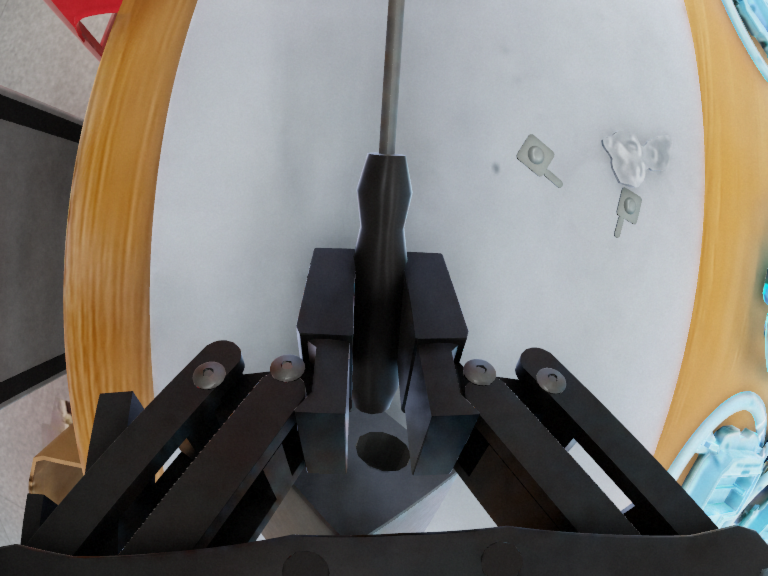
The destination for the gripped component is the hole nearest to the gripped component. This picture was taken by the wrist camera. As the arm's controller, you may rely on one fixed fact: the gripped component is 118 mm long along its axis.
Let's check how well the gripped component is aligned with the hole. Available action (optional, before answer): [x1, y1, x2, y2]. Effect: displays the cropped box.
[190, 190, 530, 530]
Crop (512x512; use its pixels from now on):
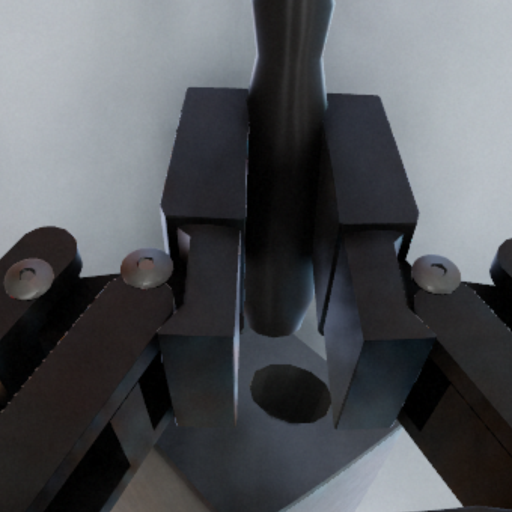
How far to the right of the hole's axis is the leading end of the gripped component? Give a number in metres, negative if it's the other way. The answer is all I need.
-0.0056
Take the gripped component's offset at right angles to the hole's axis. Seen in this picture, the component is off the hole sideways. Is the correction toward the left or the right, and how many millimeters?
Toward the right, 5.6 mm
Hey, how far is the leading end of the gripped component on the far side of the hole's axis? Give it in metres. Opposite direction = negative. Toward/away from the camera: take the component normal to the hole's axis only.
0.0005
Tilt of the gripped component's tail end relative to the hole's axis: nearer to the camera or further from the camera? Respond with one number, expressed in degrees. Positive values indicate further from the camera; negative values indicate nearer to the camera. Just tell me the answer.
-7.0
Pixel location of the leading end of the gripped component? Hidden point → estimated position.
(273, 323)
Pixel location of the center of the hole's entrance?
(291, 392)
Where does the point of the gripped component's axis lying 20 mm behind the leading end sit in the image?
(280, 200)
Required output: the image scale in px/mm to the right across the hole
6.7
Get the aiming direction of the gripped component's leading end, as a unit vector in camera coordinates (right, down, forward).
[-0.06, 0.91, 0.42]
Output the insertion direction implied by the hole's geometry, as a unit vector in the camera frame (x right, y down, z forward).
[-0.25, 0.91, 0.33]
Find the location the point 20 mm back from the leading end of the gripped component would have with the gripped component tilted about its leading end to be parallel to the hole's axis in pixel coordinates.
(312, 198)
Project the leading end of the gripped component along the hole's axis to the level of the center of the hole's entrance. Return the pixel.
(256, 378)
